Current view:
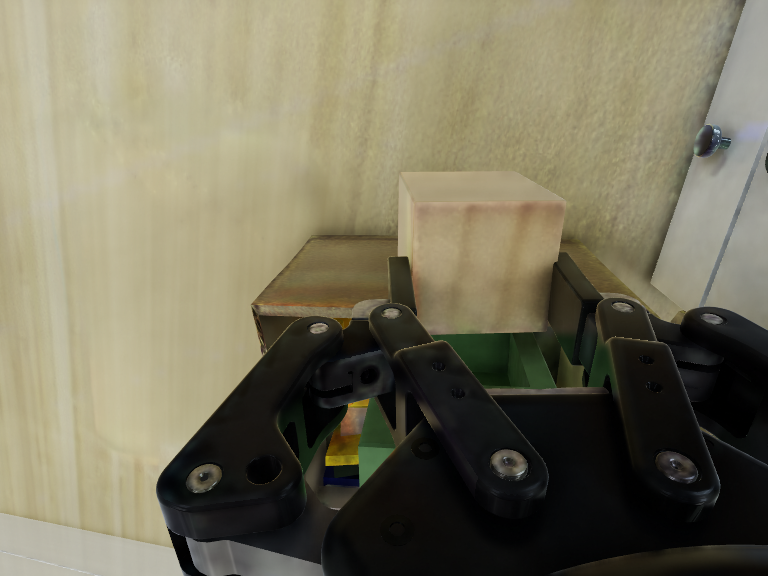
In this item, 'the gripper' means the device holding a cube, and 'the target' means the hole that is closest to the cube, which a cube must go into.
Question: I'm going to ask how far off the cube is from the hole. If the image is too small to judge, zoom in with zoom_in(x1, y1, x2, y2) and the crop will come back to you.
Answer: zoom_in(310, 150, 660, 500)
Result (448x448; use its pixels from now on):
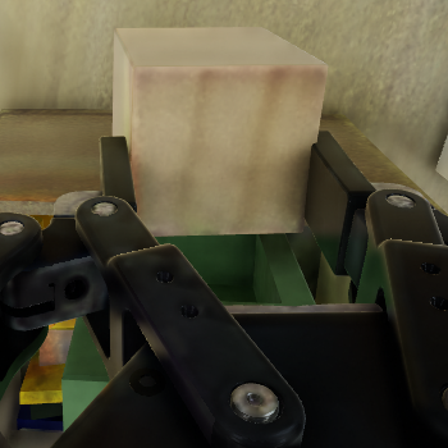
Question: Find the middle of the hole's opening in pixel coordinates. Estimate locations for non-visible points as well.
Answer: (194,259)
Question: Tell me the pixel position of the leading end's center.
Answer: (196,195)
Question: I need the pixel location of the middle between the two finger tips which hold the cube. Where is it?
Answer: (211,160)
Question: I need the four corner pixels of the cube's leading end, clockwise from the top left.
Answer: (111,164), (249,162), (304,233), (128,238)
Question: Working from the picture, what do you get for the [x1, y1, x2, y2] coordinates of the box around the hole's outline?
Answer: [116, 225, 282, 303]
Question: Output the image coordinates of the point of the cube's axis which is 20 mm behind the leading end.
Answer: (201,133)
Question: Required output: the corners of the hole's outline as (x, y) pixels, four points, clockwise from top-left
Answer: (126,225), (257,229), (282,303), (116,296)
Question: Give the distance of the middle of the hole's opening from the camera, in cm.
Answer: 21.5 cm
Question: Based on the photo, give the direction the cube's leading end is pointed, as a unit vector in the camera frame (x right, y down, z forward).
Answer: [0.00, 0.92, 0.40]
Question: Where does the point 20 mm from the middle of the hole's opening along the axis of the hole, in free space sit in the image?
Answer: (196,204)
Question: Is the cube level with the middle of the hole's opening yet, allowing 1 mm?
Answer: No
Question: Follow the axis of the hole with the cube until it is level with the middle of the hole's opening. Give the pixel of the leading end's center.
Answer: (193,276)
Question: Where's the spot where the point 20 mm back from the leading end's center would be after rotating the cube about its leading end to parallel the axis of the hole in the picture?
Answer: (199,132)
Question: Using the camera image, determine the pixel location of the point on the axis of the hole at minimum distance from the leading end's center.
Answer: (197,182)
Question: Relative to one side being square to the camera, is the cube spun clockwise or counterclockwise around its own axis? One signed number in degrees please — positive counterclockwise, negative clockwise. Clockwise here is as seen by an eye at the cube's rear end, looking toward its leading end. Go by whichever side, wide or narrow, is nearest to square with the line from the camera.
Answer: 14
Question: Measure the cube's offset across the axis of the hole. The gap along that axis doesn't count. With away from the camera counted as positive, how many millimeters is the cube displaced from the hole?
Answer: -12 mm
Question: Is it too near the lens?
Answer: Yes
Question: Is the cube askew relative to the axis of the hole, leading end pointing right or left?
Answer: Left
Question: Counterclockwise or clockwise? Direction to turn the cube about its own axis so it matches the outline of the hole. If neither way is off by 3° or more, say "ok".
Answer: Clockwise
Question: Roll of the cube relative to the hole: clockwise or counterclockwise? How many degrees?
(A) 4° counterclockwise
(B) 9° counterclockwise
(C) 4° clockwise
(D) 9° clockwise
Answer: B
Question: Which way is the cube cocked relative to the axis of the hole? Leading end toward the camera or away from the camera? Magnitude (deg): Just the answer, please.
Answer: 3° away
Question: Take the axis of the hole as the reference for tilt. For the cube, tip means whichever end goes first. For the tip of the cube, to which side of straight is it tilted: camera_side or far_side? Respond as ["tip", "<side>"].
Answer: ["tip", "far_side"]
